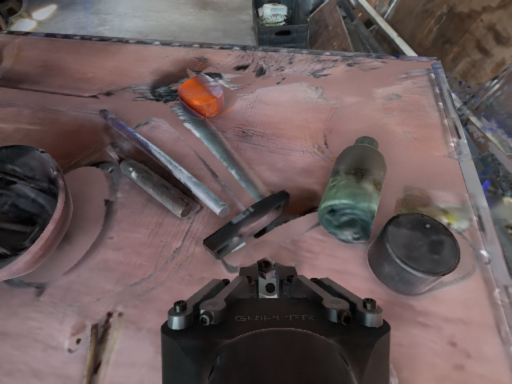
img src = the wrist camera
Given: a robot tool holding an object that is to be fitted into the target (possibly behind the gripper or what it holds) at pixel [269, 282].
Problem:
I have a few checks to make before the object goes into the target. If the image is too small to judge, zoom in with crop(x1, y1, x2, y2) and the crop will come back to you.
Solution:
crop(200, 260, 300, 360)
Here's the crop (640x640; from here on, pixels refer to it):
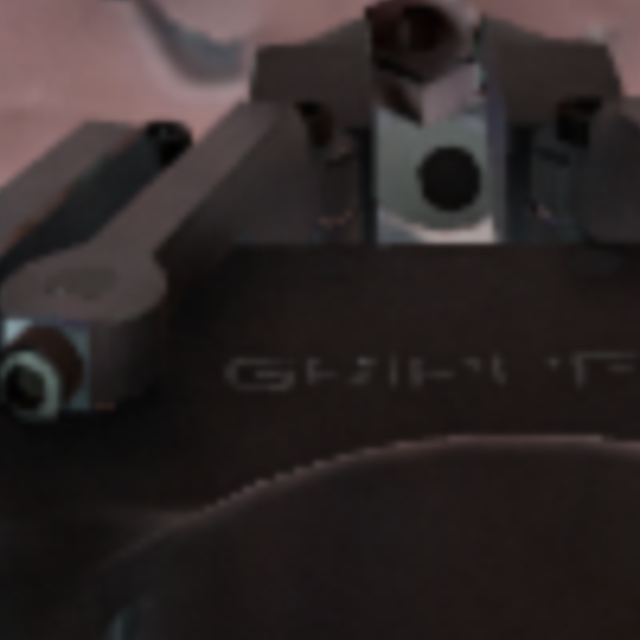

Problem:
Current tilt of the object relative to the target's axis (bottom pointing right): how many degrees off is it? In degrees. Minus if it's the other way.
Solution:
+2

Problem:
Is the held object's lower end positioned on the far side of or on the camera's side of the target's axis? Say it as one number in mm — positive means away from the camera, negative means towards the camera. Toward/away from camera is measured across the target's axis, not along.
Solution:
-4

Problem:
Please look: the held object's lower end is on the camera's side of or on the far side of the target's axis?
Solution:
camera's side

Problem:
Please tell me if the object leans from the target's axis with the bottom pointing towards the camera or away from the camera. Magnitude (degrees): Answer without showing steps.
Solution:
towards, 15°

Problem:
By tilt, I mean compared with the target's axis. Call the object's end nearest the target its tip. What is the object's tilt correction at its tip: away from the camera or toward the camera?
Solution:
The tip needs 15° away from the camera.
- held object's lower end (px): [420, 78]
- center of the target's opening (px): [441, 141]
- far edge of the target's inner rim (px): [449, 56]
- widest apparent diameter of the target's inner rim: 178 px
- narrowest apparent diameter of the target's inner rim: 172 px
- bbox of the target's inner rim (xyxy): [353, 56, 529, 231]
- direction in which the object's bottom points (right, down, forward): [0.01, 0.79, 0.62]

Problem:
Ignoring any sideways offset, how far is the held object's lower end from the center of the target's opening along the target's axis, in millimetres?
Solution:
Hard to tell from this far: about 13 to 41 mm. A closer look would help.
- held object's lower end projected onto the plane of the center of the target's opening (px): [413, 166]
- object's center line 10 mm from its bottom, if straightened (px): [423, 47]
